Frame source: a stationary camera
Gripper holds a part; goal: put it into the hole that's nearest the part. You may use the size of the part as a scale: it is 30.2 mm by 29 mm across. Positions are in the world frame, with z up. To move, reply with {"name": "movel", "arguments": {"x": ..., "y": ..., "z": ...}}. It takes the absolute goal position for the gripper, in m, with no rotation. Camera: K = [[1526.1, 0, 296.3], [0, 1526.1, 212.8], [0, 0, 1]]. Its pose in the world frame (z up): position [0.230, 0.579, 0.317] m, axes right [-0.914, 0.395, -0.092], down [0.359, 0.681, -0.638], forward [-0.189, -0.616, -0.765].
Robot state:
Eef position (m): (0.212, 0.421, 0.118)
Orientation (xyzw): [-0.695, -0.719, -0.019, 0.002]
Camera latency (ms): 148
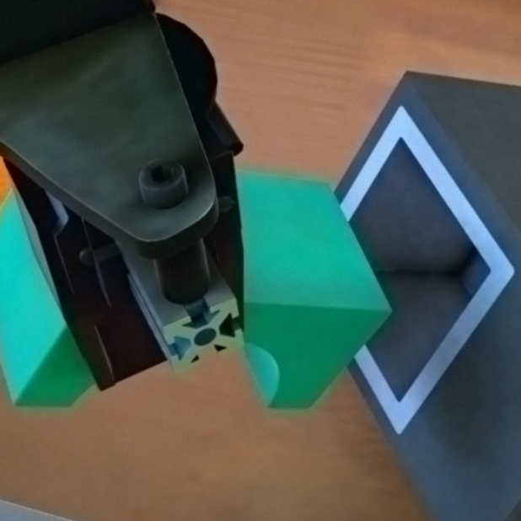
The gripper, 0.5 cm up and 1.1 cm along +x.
{"name": "movel", "arguments": {"x": 0.223, "y": 0.421, "z": 0.123}}
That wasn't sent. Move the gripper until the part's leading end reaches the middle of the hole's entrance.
{"name": "movel", "arguments": {"x": 0.195, "y": 0.420, "z": 0.114}}
